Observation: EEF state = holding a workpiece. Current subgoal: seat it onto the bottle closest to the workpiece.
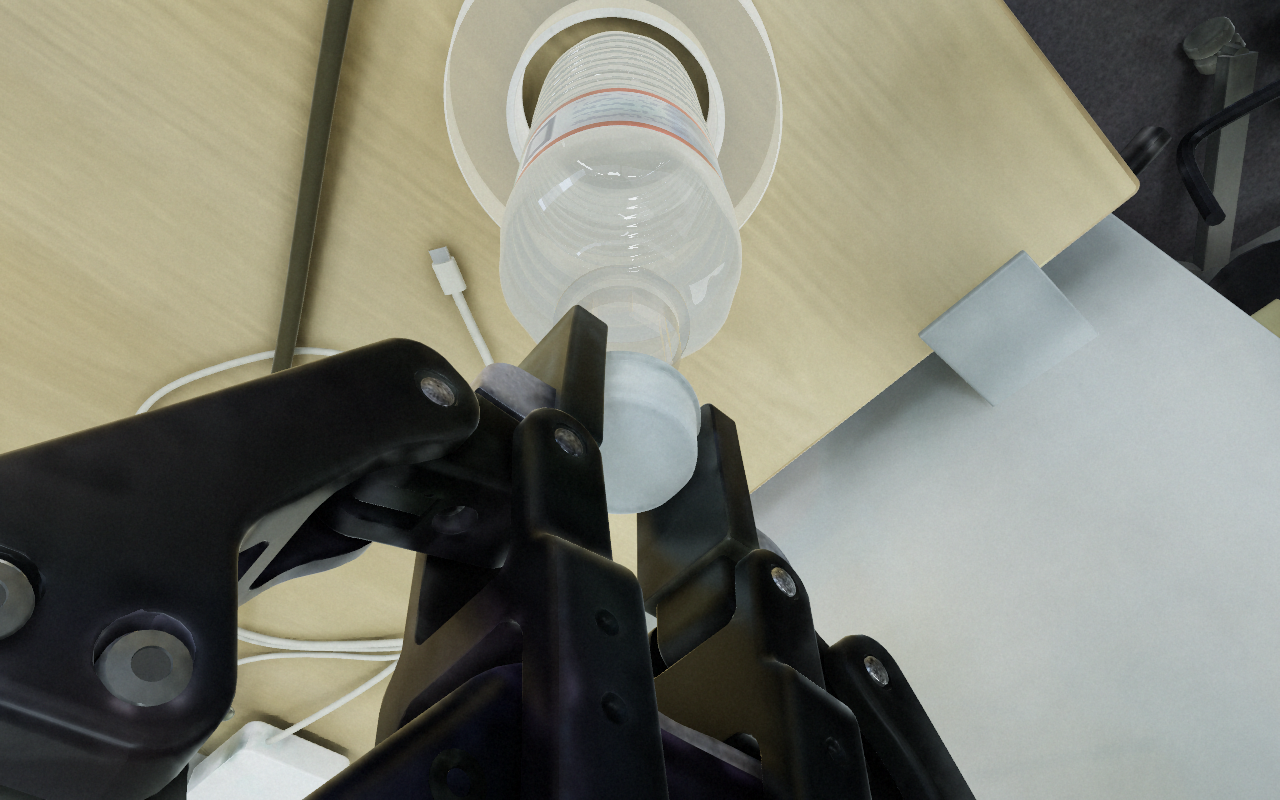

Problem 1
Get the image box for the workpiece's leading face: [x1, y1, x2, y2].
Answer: [541, 349, 700, 477]
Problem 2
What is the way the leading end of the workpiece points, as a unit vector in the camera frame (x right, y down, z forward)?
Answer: [0.01, -0.58, 0.82]
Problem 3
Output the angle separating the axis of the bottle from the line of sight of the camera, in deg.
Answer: 31.6
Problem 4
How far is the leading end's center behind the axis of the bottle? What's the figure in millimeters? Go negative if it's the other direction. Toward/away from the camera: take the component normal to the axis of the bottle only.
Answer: -3.1
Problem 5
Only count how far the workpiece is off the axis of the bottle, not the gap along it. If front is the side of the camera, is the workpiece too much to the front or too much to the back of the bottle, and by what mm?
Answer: Too much to the front, 3.1 mm.
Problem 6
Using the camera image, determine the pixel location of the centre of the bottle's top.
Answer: [622, 355]
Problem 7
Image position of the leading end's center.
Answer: [621, 417]
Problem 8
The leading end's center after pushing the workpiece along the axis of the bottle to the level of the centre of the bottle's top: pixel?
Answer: [620, 343]
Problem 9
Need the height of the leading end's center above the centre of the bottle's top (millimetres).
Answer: 26.4
